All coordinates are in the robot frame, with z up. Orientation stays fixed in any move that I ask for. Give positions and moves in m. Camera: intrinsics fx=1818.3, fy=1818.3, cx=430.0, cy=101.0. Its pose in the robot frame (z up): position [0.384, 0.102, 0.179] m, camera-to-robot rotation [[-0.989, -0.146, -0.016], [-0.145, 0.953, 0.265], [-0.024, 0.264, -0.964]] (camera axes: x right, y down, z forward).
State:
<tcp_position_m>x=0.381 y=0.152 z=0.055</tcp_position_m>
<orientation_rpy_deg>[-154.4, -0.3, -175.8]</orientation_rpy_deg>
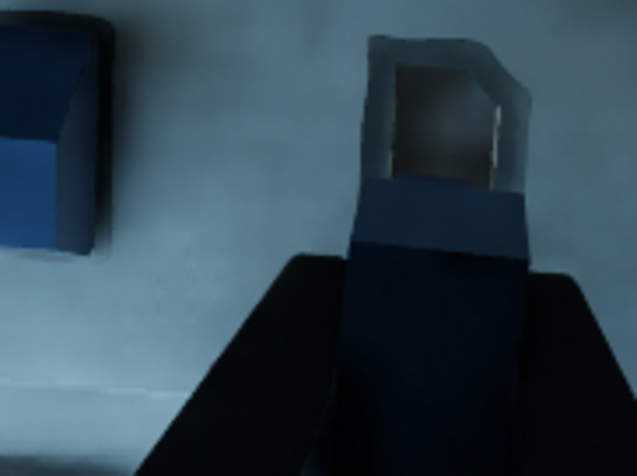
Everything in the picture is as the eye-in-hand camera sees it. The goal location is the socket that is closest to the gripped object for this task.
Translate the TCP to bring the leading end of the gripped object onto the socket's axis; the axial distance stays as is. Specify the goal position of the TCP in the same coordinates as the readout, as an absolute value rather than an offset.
x=0.381 y=0.150 z=0.055

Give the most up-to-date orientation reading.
[-154.4, -0.3, -175.8]

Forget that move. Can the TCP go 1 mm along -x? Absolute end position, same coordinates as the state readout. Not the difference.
x=0.380 y=0.152 z=0.055
